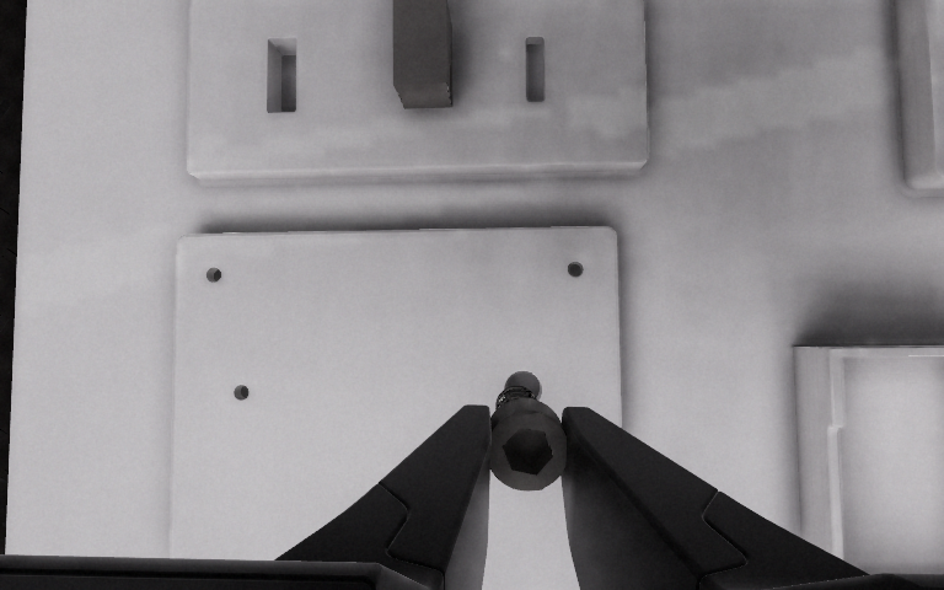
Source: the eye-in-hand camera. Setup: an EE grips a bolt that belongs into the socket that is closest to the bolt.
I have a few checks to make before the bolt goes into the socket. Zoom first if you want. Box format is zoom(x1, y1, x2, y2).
zoom(450, 350, 580, 480)
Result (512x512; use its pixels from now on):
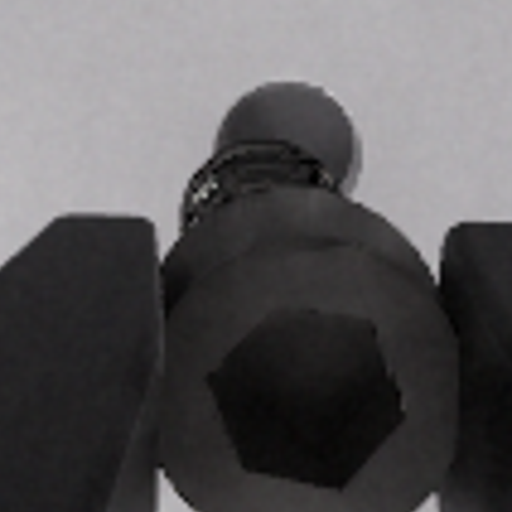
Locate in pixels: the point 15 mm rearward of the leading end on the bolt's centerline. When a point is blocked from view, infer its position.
[282, 301]
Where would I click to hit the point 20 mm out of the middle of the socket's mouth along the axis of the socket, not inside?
[296, 181]
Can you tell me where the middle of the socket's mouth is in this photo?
[288, 154]
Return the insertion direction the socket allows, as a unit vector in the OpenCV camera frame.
[0.06, 0.07, 1.00]
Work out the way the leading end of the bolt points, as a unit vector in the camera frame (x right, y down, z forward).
[0.00, -0.08, 1.00]
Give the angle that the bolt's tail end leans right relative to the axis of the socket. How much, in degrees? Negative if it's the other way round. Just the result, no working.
3
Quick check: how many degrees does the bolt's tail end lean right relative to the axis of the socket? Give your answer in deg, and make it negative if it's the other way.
3
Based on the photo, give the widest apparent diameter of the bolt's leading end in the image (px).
167
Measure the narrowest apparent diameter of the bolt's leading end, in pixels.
162
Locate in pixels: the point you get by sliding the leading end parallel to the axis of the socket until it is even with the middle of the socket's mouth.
[255, 168]
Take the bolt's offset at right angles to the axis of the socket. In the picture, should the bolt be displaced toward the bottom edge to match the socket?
No
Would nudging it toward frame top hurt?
No
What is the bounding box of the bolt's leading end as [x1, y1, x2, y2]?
[178, 136, 343, 298]
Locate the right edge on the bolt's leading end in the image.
[344, 216]
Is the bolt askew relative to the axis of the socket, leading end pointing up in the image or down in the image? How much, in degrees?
8° up
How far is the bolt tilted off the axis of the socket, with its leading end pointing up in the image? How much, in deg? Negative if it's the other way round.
8
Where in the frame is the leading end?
[261, 217]
